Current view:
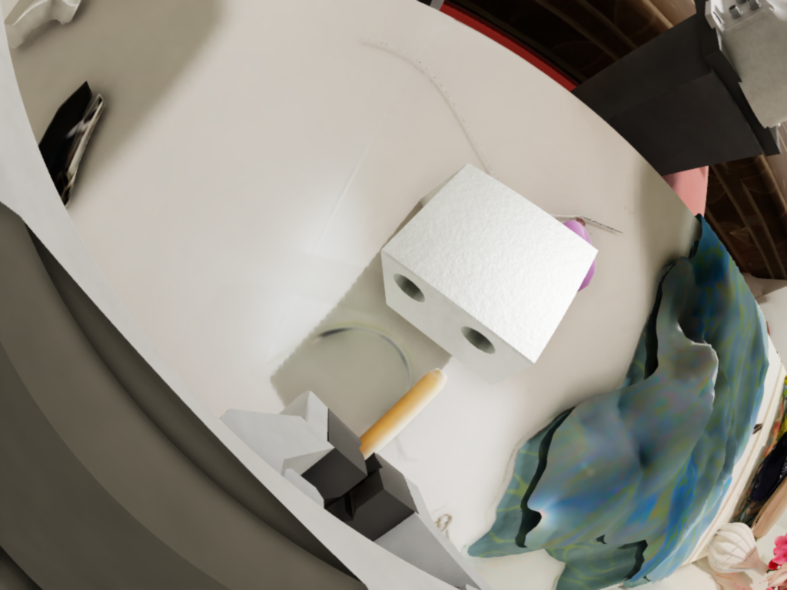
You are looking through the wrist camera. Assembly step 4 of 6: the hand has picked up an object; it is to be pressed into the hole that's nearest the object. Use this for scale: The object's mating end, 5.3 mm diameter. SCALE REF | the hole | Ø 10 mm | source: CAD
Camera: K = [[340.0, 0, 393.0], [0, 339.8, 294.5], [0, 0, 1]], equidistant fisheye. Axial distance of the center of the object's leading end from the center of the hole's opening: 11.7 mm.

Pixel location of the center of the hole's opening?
[477, 340]

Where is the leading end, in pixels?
[442, 373]

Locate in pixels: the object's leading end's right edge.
[449, 379]

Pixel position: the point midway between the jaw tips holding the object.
[336, 457]

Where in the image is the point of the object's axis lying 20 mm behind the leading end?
[376, 438]

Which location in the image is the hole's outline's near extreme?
[482, 334]

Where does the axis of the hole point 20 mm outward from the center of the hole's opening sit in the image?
[424, 408]

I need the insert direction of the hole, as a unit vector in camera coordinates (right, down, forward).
[0.64, -0.71, 0.28]

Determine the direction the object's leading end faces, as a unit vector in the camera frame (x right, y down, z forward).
[0.71, -0.66, 0.26]

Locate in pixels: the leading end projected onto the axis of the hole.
[447, 379]

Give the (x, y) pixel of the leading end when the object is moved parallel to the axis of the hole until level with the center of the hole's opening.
[473, 333]

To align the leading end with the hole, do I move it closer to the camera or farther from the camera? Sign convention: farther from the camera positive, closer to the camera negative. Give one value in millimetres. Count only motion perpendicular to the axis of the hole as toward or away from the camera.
2.0

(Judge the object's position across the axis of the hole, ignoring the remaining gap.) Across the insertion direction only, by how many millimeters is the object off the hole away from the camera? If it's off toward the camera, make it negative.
-2.0 mm

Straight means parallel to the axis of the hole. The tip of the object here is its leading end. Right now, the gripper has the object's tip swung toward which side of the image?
Right

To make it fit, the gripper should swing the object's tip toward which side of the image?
Left
